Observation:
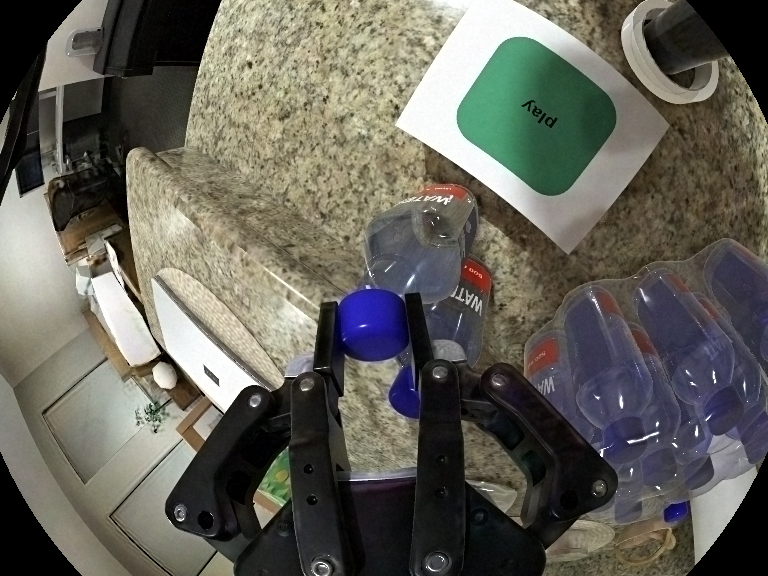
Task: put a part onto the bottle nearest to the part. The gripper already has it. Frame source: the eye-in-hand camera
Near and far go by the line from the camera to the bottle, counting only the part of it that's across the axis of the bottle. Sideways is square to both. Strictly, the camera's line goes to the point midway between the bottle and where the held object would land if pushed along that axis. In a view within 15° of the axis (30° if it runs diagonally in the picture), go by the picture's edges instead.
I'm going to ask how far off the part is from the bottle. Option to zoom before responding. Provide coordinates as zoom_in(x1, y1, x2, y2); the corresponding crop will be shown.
zoom_in(290, 270, 420, 400)
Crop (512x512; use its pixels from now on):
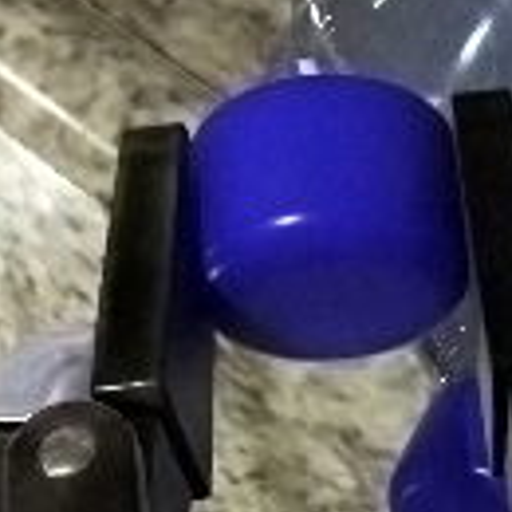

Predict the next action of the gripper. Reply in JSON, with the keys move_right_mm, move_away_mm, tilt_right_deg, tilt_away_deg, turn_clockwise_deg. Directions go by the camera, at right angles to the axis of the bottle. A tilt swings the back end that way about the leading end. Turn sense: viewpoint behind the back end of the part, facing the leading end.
{"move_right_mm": -1.5, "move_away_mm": -1.6, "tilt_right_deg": -33, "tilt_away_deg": -3, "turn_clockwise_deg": 0}

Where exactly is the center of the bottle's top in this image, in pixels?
[357, 96]

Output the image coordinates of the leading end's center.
[321, 159]

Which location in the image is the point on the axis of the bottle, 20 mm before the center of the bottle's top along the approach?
[284, 183]

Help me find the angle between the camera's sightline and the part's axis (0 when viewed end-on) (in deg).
54 degrees

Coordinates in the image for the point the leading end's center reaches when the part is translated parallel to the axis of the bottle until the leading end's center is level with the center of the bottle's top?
[360, 112]

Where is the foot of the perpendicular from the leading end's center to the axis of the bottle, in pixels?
[318, 143]
